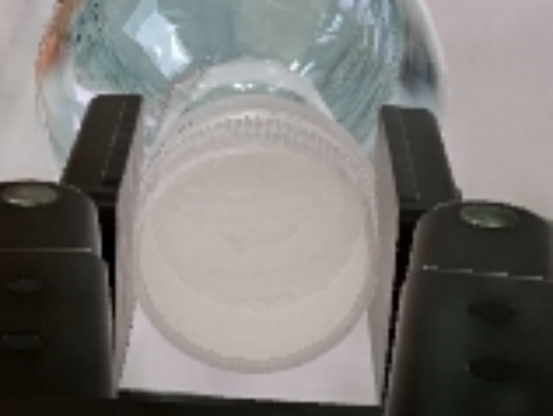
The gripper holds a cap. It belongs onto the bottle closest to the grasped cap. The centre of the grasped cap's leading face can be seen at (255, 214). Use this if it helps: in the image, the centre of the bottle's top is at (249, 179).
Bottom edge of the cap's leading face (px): (252, 327)
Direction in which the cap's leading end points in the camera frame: [0.11, -0.36, 0.93]
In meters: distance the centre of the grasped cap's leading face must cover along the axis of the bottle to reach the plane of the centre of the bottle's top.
Unclear when looking along the axis: roughly 0.0080 to 0.0290 m. A look from the side would settle it.
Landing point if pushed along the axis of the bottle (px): (250, 180)
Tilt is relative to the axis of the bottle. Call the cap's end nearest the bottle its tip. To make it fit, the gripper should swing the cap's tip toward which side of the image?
Left
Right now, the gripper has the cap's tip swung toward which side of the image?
Right
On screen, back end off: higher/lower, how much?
Lower, 6°
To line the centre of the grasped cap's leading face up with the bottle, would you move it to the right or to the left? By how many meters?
0.0002 m left
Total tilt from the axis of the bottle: 7°
